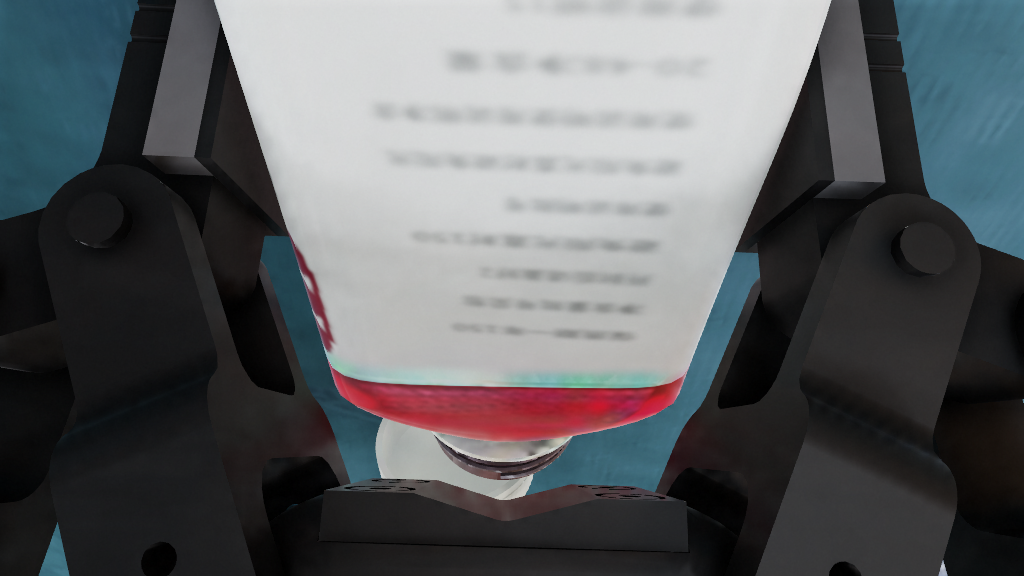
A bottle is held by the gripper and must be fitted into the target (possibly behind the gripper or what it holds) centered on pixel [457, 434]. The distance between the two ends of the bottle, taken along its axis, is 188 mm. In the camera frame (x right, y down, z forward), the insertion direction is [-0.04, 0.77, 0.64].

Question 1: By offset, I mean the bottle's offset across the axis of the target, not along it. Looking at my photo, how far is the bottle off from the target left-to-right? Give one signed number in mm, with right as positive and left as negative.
+11 mm
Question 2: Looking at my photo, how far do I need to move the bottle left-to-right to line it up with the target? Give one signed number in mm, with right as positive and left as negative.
-11 mm
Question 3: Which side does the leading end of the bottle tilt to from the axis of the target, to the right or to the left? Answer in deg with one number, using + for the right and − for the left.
+0.8
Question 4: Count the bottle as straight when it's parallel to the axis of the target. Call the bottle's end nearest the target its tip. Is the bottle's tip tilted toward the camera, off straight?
No.
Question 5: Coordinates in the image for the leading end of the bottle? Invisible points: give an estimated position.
(502, 415)
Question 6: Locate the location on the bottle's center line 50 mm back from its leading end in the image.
(507, 268)
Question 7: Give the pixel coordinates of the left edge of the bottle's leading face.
(432, 416)
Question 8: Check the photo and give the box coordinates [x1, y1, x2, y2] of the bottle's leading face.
[433, 361, 571, 480]
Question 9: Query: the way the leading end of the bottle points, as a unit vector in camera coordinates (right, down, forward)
[-0.03, 0.71, 0.70]
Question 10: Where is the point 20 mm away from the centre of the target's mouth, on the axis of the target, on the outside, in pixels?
(456, 383)
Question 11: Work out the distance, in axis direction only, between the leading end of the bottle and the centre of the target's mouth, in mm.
9 mm
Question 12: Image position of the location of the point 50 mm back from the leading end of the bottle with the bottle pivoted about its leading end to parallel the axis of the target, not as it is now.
(510, 253)
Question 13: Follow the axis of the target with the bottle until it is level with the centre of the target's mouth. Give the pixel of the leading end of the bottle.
(501, 438)
